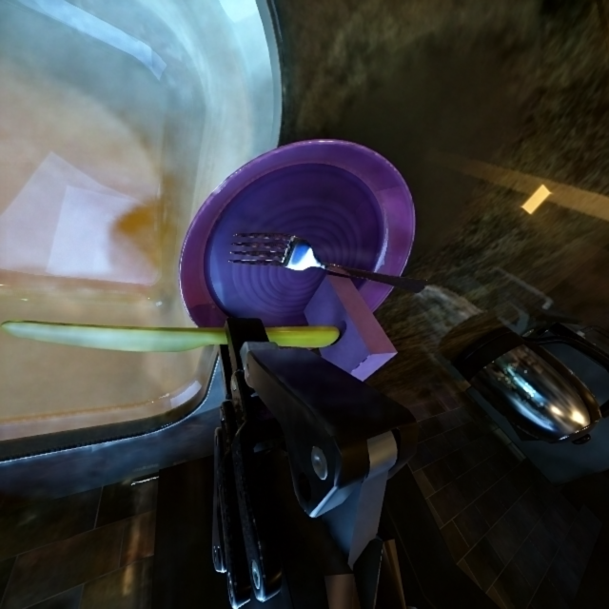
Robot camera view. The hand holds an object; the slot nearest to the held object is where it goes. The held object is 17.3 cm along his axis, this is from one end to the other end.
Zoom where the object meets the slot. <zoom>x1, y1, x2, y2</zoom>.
<zoom>240, 270, 370, 400</zoom>
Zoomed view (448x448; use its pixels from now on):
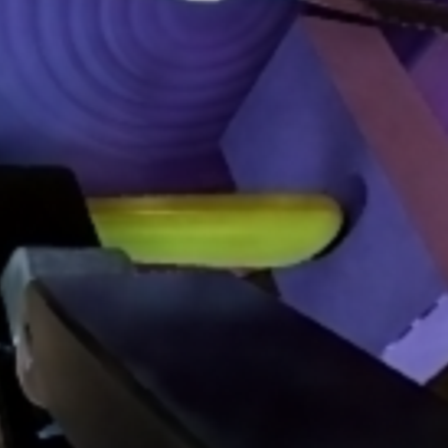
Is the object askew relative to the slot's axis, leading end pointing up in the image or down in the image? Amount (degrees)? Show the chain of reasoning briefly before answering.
Leading end at (332, 231)
50 mm back along its center line: (133, 228)
If it were straight, that would be at (134, 233)
The difference has a component of 4.8 px up in the image
At about 5.16 px/mm, that's 4.8 / 5.16 = 0.9 mm
Its rear end leans asin(0.9 / 50) = 1° that way, so its leading end points down in the image
Answer: Down, 1 degree
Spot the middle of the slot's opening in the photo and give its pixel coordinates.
(332, 216)
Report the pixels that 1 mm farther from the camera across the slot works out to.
2.8
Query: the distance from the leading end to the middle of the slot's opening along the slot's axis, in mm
1.4 mm
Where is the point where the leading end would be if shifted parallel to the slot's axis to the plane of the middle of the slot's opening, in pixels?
(337, 231)
